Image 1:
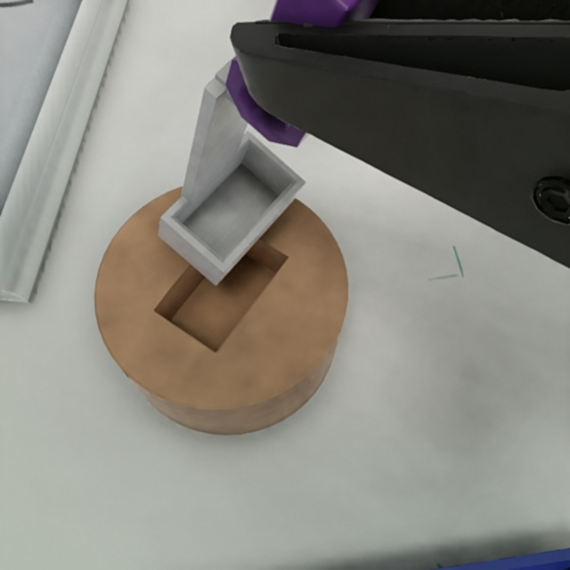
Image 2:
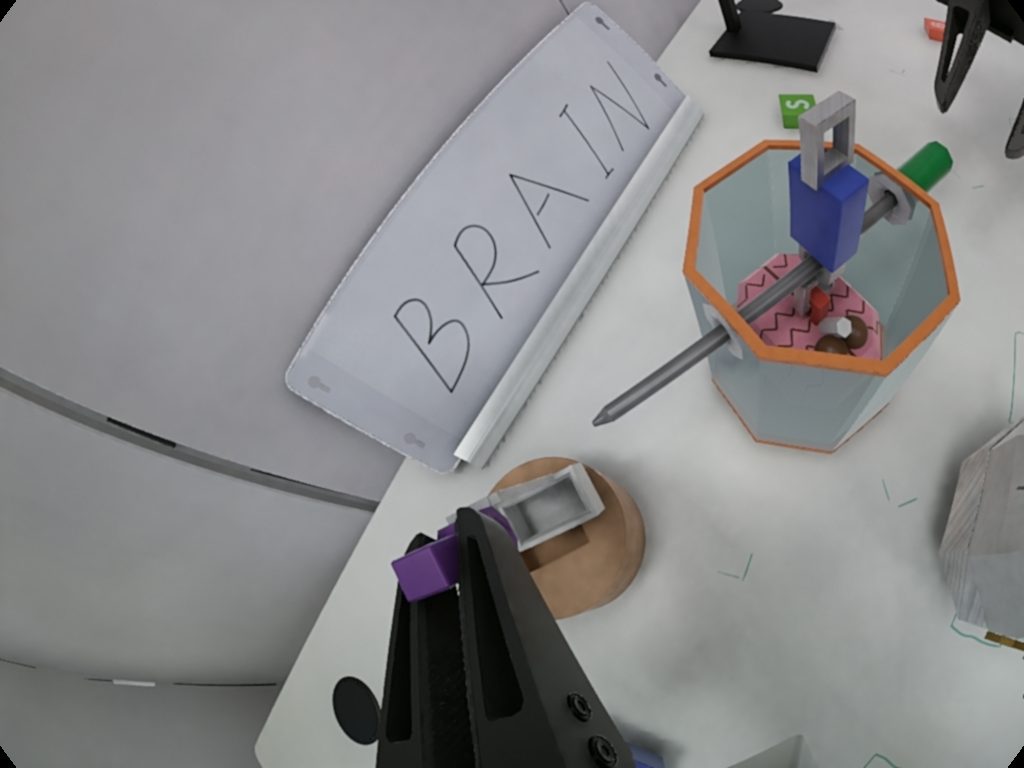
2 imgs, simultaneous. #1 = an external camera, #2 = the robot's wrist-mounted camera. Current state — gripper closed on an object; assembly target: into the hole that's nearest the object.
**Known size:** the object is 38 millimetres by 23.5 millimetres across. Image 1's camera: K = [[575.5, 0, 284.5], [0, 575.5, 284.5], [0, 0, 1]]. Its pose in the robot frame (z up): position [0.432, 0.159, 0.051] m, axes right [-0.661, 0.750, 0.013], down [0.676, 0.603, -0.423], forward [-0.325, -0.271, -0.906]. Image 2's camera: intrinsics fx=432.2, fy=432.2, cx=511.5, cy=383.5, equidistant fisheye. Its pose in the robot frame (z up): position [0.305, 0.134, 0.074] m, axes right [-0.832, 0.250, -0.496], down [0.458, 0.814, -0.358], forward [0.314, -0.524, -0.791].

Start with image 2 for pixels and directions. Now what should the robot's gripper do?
Swing the object's tail end 15° toward the top of the picture and 10° further from the camera, pivoting on its leading end. Turn it 3° anticlockwise, as seen from its tail end. Move the object 16.4 mm toward the bottom of the picture and 7.0 mm further from the camera. Then push it straight in.
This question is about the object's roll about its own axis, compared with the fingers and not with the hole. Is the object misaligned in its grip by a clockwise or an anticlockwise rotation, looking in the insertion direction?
Clockwise
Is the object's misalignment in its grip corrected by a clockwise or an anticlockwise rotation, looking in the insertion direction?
Anticlockwise
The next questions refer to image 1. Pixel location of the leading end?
(227, 217)
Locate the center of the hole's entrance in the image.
(222, 282)
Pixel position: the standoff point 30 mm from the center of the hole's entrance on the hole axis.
(212, 234)
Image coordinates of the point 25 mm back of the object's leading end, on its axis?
(242, 186)
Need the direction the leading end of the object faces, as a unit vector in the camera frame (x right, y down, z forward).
[-0.25, 0.23, 0.94]
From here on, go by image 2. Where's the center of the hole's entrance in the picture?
(544, 537)
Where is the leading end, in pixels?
(556, 504)
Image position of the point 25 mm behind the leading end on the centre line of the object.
(537, 514)
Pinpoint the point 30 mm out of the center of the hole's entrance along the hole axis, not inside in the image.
(512, 533)
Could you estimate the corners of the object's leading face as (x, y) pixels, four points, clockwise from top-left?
(510, 499), (580, 461), (605, 508), (532, 543)
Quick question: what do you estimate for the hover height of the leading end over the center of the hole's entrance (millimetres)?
9.6
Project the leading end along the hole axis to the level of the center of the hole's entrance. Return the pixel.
(564, 506)
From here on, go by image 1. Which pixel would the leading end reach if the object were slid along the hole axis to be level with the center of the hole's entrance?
(229, 233)
